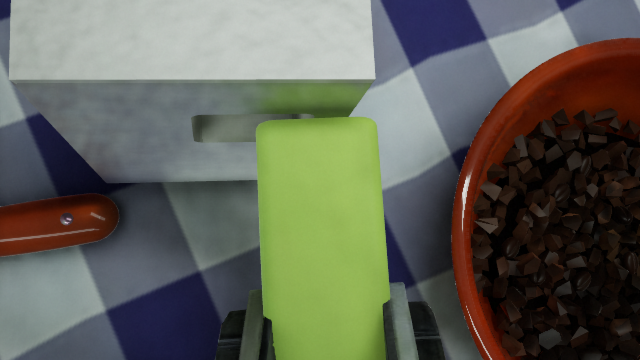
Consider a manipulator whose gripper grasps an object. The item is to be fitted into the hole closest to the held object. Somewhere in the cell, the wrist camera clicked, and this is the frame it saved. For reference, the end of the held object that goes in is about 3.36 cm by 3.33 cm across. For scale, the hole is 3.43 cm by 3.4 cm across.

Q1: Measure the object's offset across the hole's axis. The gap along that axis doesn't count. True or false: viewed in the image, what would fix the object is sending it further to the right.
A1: False
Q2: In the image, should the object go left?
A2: Yes
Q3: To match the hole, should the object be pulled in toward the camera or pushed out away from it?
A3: Pushed out
